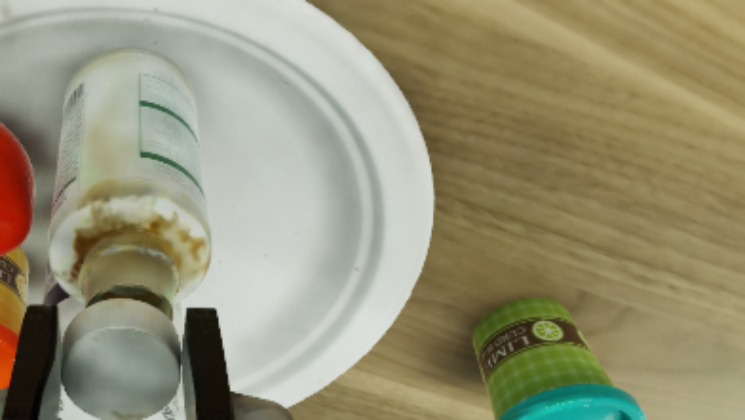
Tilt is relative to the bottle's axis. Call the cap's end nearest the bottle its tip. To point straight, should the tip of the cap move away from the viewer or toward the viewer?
toward
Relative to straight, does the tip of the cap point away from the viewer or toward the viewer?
away
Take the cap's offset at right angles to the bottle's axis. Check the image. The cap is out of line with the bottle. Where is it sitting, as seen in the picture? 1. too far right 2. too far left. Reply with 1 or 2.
2
